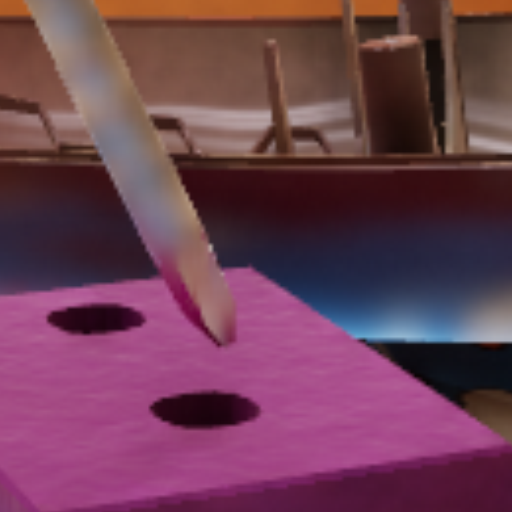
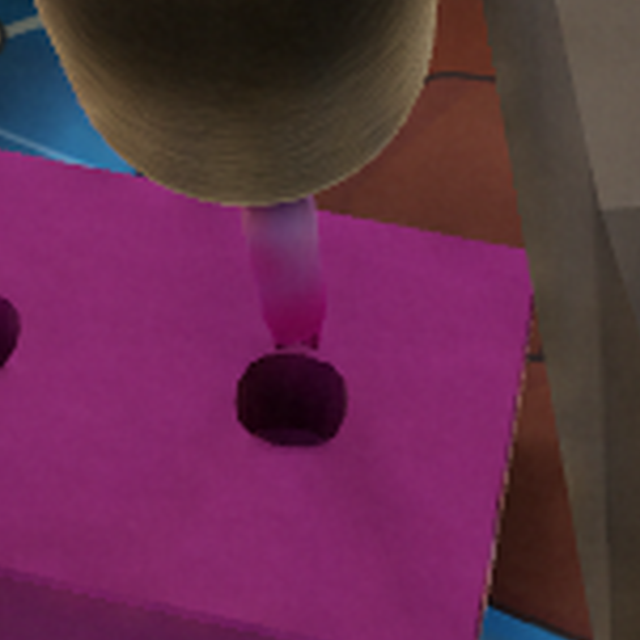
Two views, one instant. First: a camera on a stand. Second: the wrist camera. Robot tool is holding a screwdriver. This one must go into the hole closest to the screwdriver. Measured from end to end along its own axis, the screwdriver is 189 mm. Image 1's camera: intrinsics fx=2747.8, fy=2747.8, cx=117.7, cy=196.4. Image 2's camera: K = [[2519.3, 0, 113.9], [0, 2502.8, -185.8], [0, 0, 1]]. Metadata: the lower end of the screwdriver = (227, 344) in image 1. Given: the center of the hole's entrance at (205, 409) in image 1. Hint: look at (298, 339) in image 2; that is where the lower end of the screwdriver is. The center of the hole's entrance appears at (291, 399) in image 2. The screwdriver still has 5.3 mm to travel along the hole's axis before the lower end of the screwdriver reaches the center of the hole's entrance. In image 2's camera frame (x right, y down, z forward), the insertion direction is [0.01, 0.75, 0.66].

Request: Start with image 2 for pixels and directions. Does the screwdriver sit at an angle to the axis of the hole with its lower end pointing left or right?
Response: right

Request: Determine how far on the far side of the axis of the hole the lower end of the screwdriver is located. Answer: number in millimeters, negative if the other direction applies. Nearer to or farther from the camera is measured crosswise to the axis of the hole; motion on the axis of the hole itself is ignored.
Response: +2

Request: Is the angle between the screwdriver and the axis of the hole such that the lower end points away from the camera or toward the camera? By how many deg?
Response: away, 25 degrees

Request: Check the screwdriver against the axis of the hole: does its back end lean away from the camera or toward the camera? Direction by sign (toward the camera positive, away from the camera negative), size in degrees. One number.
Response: +25
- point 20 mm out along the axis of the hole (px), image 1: (203, 173)
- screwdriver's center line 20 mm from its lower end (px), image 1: (127, 141)
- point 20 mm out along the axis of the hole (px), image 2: (300, 238)
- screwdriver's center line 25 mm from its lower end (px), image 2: (287, 264)
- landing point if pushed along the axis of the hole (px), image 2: (296, 380)
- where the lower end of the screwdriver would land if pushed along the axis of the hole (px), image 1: (227, 406)
